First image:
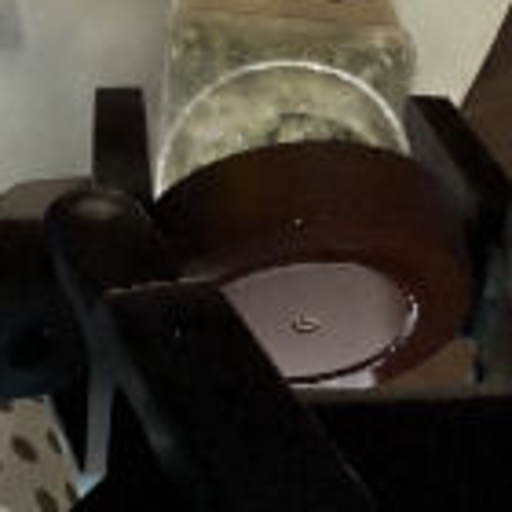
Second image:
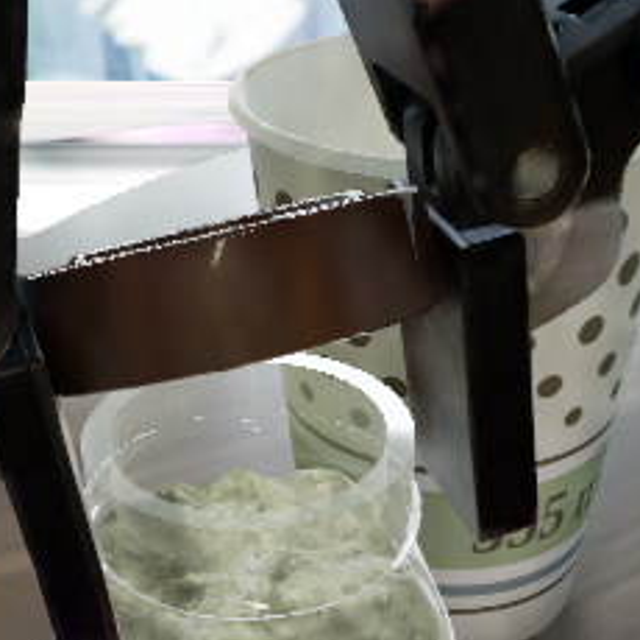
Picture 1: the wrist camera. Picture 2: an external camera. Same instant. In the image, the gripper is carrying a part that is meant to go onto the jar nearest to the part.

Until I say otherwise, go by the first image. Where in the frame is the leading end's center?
(296,247)
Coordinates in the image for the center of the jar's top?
(289,213)
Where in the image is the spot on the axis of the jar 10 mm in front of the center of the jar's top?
(292,247)
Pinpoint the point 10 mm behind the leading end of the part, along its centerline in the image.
(304,309)
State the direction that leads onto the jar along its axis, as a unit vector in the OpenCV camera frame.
[0.14, -0.35, 0.93]
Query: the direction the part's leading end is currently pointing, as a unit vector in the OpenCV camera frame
[0.03, -0.70, 0.71]
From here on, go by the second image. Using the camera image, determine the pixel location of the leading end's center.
(242,342)
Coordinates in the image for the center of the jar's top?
(247,430)
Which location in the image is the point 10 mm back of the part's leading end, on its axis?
(221,251)
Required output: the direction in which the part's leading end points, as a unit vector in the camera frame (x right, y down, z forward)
[0.23, 0.97, 0.12]
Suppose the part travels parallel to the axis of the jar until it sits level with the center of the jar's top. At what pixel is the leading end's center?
(246,435)
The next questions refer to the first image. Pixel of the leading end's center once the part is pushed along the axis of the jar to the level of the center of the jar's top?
(292,207)
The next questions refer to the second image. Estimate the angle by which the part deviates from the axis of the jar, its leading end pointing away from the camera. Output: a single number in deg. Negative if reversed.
-22
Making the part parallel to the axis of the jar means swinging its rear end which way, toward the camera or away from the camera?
Toward
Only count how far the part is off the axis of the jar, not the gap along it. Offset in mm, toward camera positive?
1.2 mm
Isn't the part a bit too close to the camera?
Yes
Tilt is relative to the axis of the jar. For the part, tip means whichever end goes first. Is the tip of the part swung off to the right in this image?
Yes.
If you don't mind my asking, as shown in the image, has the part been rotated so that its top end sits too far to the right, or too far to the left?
Its top end sits 11° too far to the left.
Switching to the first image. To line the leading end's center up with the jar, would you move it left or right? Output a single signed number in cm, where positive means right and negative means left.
-0.06
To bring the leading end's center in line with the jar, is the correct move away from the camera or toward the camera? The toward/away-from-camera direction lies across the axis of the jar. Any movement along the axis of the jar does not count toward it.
Away
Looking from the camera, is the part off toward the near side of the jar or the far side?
Near side
